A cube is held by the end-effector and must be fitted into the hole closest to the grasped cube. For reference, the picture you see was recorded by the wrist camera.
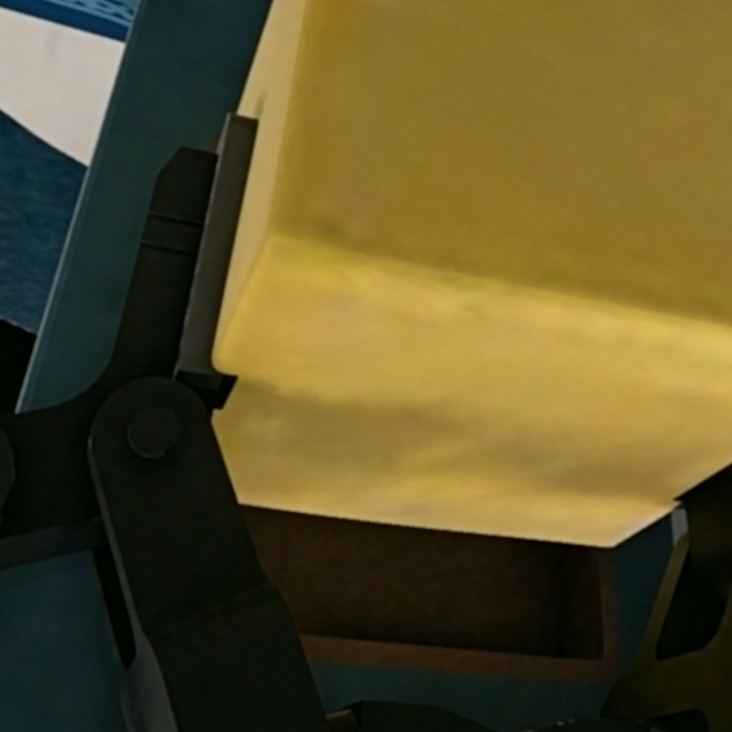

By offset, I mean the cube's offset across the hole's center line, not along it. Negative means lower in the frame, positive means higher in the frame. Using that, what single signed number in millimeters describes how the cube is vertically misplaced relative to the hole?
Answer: +11 mm
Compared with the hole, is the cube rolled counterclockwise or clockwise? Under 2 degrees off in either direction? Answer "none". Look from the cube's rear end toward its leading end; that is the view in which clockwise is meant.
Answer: none
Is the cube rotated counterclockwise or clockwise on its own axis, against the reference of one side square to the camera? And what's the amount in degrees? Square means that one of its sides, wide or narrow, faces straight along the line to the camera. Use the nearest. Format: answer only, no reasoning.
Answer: Counterclockwise, 28.0 degrees
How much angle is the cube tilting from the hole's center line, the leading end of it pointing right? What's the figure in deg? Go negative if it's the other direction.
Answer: 5.2
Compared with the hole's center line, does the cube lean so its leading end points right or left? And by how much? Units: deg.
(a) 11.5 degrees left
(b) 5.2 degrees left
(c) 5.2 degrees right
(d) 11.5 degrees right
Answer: c
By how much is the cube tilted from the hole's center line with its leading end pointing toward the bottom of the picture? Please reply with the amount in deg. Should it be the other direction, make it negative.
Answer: 5.6
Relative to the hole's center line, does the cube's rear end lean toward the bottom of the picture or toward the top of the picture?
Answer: Up
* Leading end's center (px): (407, 316)
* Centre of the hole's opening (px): (402, 393)
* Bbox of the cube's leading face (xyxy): [162, 116, 613, 554]
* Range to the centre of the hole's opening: 17.6 cm
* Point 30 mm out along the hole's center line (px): (481, 332)
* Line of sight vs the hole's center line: 29.0 degrees
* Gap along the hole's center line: 7 mm
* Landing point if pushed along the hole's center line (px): (392, 331)
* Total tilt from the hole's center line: 7.6 degrees
